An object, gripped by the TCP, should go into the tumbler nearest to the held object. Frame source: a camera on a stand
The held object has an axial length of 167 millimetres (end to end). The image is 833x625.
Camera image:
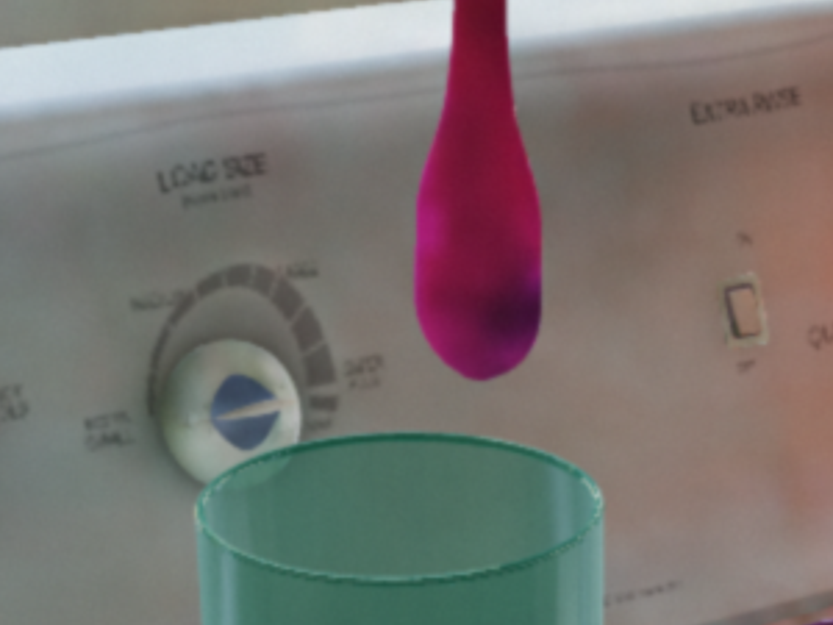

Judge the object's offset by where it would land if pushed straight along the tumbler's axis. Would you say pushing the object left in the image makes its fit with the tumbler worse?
No
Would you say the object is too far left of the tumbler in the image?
No
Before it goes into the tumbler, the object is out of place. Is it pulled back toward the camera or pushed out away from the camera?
Pushed out
